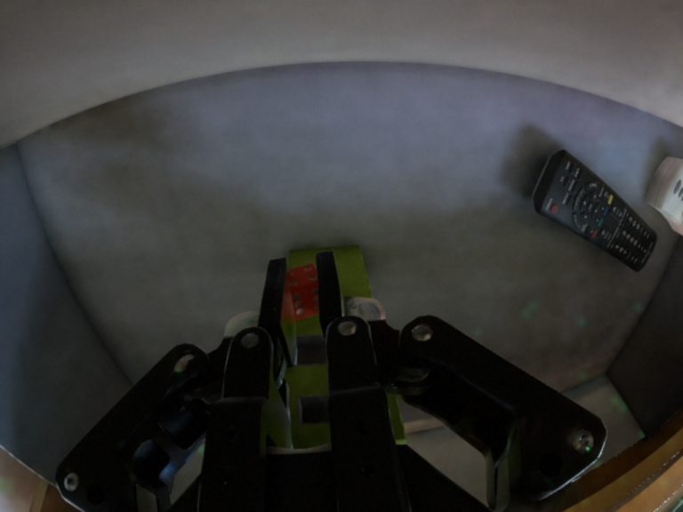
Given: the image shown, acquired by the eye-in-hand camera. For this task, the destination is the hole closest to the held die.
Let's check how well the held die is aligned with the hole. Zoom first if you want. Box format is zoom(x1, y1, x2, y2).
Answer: zoom(240, 270, 400, 430)
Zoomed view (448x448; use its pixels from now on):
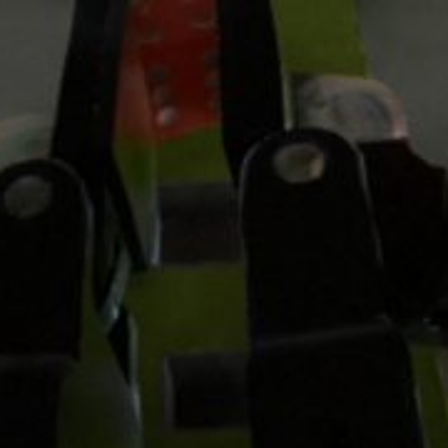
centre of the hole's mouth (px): (204, 221)
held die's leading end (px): (184, 100)
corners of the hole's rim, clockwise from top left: (153, 186), (254, 180), (260, 258), (150, 265)
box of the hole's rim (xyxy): [150, 180, 260, 265]
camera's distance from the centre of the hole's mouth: 14.6 cm
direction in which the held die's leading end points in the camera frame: [0.10, 0.86, 0.50]
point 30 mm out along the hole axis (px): (185, 81)
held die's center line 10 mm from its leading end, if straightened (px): (177, 44)
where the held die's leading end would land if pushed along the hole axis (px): (202, 222)
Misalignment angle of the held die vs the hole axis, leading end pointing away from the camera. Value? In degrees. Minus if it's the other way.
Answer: -3
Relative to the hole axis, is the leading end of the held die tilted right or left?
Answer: right
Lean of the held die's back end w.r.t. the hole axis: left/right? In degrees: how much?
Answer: 3° left
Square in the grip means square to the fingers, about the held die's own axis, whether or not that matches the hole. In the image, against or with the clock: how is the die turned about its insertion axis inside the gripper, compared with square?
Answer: against the clock
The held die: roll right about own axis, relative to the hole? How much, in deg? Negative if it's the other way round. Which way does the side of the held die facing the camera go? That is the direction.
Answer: 16
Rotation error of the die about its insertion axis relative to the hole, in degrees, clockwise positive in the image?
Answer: -16
